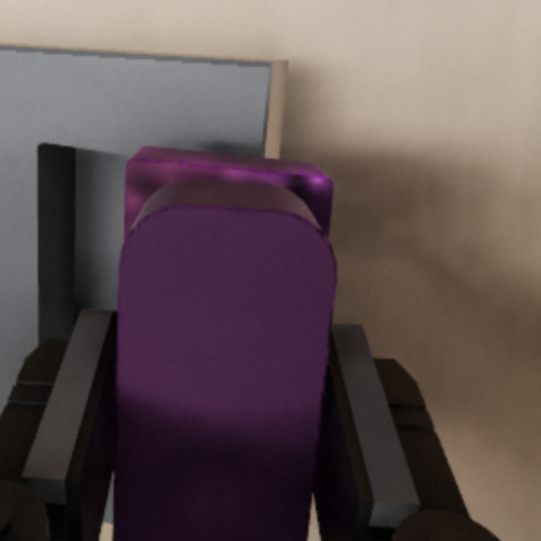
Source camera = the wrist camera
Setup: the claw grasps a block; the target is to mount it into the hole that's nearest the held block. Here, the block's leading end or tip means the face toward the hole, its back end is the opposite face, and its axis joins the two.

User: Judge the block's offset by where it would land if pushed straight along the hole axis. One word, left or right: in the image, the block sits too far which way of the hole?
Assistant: right
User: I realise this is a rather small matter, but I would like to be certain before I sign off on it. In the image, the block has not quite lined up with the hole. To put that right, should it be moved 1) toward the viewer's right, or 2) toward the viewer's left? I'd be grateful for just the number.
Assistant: 2
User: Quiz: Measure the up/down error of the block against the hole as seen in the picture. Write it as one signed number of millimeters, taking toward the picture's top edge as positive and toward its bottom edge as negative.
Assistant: +3.3 mm
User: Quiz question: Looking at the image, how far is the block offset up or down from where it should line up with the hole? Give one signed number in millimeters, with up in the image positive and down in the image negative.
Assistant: +3.3 mm
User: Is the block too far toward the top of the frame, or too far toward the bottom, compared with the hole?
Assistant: Too far toward the top
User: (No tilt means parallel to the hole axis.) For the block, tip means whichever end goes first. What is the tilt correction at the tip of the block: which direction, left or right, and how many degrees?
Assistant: Right, 11°
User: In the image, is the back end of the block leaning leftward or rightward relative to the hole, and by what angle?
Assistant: Rightward, 11°
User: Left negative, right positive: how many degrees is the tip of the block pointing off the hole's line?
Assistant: -11°
